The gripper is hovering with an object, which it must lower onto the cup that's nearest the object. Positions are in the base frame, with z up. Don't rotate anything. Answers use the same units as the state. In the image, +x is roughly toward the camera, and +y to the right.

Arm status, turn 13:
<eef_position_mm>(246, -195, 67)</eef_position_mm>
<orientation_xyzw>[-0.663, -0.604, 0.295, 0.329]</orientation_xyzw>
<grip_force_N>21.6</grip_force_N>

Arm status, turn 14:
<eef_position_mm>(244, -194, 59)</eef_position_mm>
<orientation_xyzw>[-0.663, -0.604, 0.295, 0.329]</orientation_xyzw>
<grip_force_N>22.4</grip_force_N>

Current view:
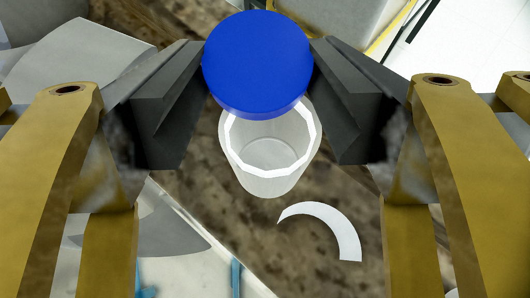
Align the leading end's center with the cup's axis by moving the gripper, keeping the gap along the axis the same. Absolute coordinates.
(270, -192, 59)
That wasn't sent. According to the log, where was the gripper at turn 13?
(246, -195, 67)
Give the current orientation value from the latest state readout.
[-0.663, -0.604, 0.295, 0.329]
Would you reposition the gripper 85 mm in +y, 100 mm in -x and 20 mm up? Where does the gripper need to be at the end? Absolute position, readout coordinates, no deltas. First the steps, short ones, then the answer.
Now at (244, -194, 59)
Move by (-100, 85, 20)
x: 244 - 100 = 144
y: -194 + 85 = -109
z: 59 + 20 = 79
Answer: (144, -109, 79)
